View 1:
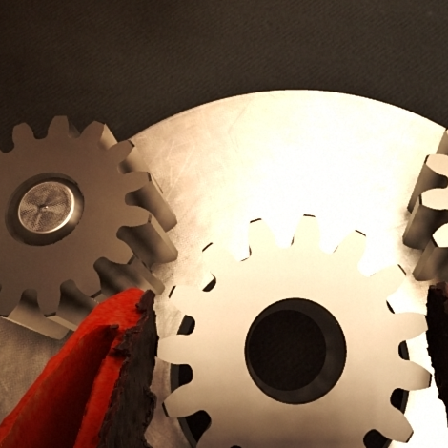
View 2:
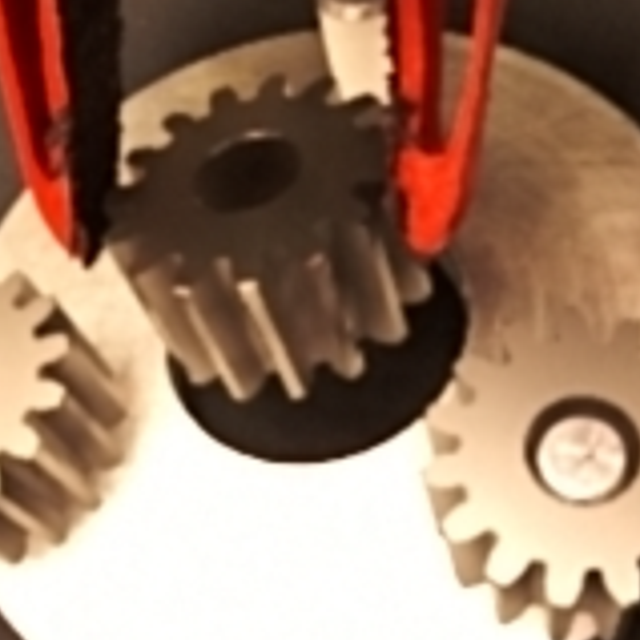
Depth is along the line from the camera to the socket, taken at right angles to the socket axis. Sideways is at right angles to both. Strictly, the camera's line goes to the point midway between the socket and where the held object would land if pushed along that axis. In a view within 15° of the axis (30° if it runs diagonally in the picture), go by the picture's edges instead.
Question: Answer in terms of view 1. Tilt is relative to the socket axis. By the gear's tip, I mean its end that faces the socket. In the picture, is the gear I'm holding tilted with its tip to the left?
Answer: Yes
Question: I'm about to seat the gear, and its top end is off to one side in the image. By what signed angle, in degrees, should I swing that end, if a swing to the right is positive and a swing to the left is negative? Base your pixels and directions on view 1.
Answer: -5°
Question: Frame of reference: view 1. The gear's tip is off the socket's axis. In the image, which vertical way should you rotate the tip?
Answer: Down
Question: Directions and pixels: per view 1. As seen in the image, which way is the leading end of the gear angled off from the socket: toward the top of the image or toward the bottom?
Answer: top
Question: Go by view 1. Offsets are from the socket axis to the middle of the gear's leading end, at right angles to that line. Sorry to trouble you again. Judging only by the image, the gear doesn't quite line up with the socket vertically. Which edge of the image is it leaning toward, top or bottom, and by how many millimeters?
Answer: Top, 1.1 mm
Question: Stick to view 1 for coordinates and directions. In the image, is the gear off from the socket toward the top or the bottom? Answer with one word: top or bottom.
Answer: top
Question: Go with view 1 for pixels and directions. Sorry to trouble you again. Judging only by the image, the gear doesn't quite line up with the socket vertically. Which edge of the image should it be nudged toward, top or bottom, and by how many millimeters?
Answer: Bottom, 1.1 mm
